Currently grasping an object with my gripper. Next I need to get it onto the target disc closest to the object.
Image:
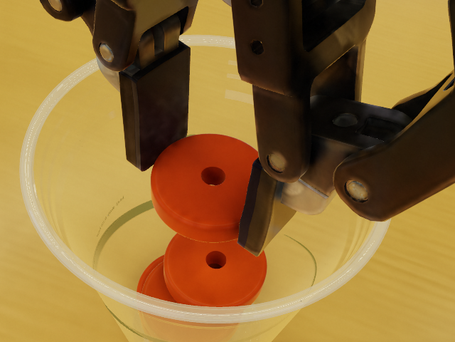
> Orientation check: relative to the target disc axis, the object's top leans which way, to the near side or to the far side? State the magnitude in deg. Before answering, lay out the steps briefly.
If it were straight, the object would be seen about 38° from end-on
It's seen about 38° from end-on
Its top leans 38 - 38 = 0°
Answer: 0 deg

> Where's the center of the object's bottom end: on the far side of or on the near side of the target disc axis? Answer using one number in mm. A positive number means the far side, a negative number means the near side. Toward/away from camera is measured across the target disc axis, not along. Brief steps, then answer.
Lower end at (211, 194), target disc at (216, 259)
Gap along the axis ≈ 34.9 mm
Pushed straight on, it lands at (205, 252)
Its miss has a component of 5.7 px to the far side
Scale that way ≈ 2.37 px/mm
Offset = 5.7 / 2.37 = 2.4 mm
Answer: +2.4

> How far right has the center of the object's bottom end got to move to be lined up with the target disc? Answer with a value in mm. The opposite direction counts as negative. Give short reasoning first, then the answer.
Lower end at (211, 194), target disc at (216, 259)
Gap along the axis ≈ 34.9 mm
Pushed straight on, it lands at (205, 252)
Its miss has a component of 11.4 px left
Scale that way ≈ 2.73 px/mm
Offset = 11.4 / 2.73 = 4.2 mm
Answer: +4.2
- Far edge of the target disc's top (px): (220, 217)
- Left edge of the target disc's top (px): (164, 253)
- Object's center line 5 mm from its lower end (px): (212, 184)
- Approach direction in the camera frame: [-0.08, 0.64, 0.76]
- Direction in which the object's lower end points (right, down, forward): [-0.09, 0.65, 0.76]
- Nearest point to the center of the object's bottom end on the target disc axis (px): (223, 201)
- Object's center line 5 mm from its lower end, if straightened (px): (212, 184)
